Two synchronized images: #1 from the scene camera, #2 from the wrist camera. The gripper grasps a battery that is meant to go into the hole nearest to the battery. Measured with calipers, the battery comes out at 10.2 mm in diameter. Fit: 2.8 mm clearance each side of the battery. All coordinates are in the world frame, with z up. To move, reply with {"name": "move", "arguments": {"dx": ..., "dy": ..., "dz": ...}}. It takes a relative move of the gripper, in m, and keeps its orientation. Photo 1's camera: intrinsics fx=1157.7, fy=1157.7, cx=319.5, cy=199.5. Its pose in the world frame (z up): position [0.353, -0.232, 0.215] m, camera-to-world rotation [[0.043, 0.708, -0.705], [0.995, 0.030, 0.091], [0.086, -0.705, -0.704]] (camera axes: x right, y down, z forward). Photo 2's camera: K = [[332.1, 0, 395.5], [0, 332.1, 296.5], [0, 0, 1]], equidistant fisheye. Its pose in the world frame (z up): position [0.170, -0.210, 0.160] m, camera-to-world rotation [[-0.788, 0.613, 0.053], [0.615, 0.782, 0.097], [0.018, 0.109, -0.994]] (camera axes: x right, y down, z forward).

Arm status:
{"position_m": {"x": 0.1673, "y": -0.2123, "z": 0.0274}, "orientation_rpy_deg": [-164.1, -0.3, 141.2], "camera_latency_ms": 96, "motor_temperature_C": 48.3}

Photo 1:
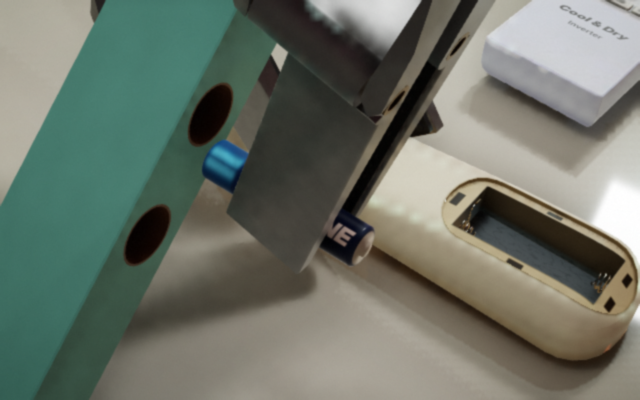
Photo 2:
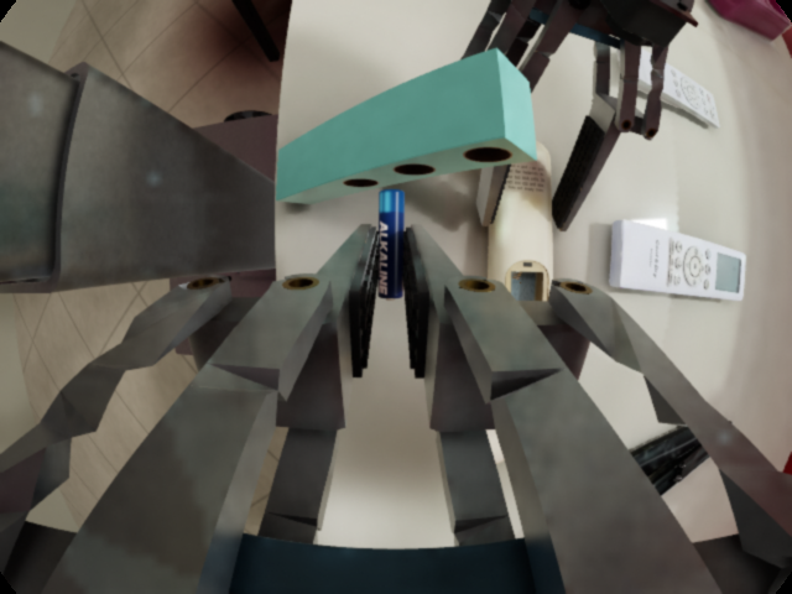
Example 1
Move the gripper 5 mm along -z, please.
{"name": "move", "arguments": {"dx": 0.0000, "dy": 0.0000, "dz": -0.0050}}
